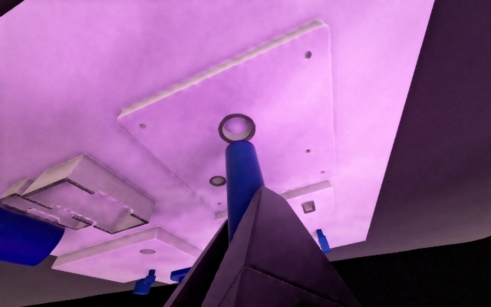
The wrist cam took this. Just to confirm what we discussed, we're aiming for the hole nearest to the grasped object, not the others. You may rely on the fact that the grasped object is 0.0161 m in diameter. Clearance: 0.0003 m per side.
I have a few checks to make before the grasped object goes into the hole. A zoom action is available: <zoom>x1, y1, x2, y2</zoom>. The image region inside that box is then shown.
<zoom>180, 110, 310, 240</zoom>
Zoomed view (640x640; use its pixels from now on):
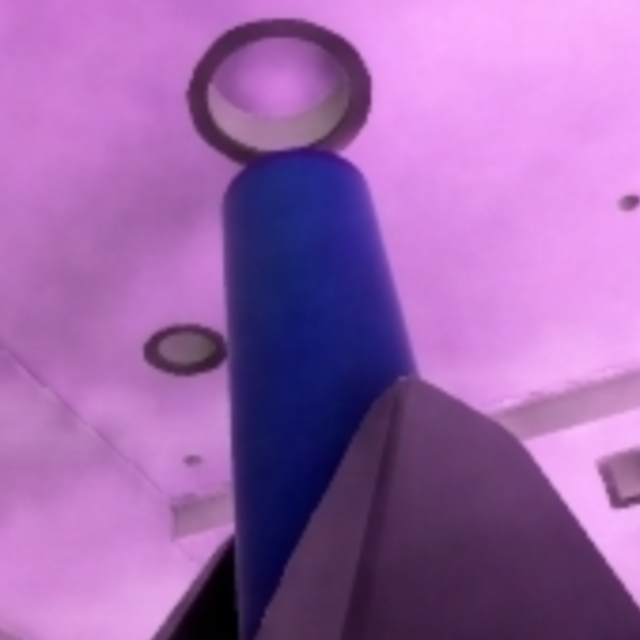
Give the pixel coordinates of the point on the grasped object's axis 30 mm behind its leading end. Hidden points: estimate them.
(332, 439)
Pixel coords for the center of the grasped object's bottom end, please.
(296, 207)
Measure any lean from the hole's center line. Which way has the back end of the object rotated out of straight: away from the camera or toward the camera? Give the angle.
Toward the camera, 4°
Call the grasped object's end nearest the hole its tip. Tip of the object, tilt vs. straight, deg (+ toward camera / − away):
-4°
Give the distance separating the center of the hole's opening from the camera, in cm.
10.4 cm
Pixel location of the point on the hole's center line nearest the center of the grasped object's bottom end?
(289, 195)
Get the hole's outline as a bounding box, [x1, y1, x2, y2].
[207, 38, 351, 154]
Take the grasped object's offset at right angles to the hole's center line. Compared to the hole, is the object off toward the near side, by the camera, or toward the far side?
Toward the far side, 1.9 mm.
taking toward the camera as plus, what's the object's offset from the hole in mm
-1.9 mm
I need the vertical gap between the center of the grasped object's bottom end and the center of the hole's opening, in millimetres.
17.1 mm
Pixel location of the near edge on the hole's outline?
(272, 37)
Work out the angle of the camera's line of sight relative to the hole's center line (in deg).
36°
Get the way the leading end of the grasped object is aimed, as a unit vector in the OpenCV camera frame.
[-0.12, -0.62, 0.77]
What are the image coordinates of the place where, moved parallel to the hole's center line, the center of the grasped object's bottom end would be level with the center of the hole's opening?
(286, 111)
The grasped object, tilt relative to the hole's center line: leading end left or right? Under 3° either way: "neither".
neither
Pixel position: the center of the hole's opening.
(279, 99)
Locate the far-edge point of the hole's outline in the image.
(286, 155)
